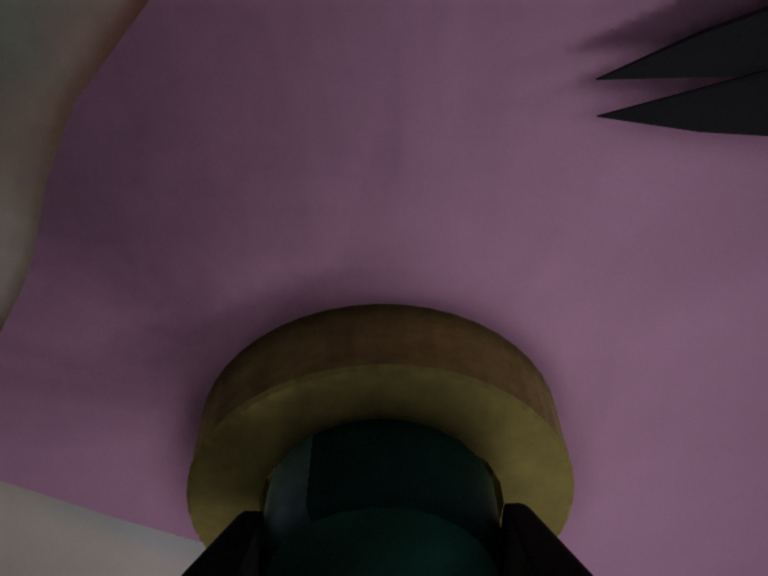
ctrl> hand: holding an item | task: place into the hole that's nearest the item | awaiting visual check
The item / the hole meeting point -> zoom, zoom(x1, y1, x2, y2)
zoom(240, 156, 660, 576)
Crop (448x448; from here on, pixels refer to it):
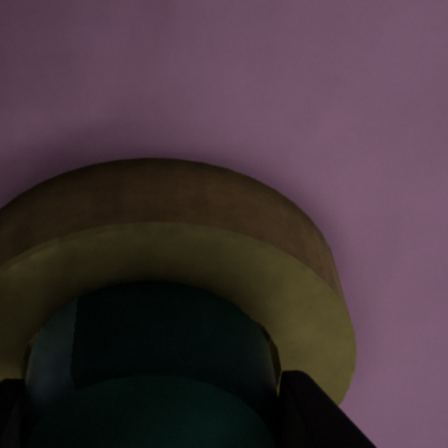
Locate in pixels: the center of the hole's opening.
(150, 378)
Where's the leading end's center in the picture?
(150, 373)
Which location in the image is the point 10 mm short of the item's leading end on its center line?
(151, 431)
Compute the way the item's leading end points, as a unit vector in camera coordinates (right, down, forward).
[-0.01, -0.52, 0.85]
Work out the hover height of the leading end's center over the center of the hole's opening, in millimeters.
2.5 mm
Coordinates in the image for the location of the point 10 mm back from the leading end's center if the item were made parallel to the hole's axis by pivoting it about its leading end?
(152, 436)
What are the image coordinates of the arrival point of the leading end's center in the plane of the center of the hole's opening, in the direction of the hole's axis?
(150, 359)
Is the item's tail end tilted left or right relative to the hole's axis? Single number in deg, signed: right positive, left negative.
-1
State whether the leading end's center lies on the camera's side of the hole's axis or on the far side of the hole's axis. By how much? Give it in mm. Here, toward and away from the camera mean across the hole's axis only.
camera's side, 4.1 mm
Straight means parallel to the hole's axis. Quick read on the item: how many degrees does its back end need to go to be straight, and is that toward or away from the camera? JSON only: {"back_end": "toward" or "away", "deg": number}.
{"back_end": "away", "deg": 5}
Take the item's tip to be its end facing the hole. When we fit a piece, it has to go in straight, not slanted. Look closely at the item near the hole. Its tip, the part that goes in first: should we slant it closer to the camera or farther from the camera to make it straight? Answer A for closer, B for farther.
A
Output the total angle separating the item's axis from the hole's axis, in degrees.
5 degrees
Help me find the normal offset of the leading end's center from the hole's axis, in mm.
4.1 mm
